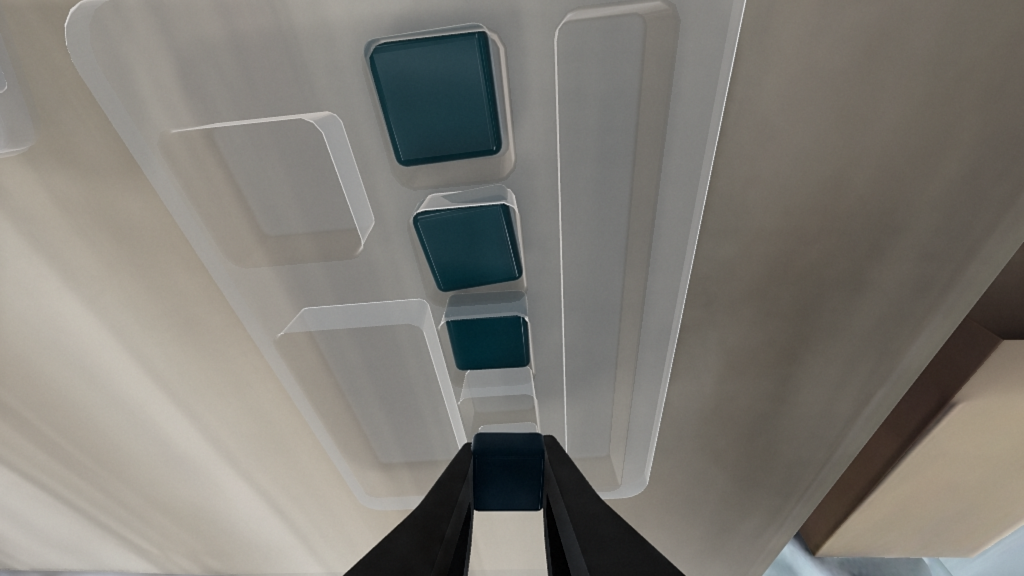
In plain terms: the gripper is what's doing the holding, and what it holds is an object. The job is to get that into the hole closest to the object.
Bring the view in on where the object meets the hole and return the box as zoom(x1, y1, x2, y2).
zoom(400, 380, 580, 560)
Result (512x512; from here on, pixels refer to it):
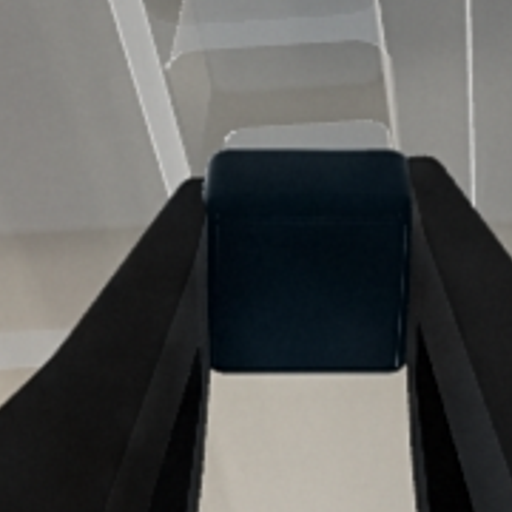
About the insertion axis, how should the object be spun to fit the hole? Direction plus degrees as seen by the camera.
CCW 7°
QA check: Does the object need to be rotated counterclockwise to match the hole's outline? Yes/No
Yes
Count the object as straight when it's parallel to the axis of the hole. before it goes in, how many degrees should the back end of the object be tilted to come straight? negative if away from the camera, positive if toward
-18°
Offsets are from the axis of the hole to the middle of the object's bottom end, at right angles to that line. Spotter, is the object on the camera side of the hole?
No
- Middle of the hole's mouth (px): [286, 122]
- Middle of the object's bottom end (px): [307, 223]
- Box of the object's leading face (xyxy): [208, 139, 409, 302]
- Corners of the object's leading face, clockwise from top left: [208, 139], [409, 140], [401, 302], [210, 302]
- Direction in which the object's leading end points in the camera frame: [-0.02, -0.28, 0.96]
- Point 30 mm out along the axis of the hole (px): [278, 447]
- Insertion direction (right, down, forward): [0.00, -0.56, 0.83]
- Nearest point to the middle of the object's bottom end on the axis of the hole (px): [285, 171]
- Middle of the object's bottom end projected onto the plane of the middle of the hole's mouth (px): [307, 174]
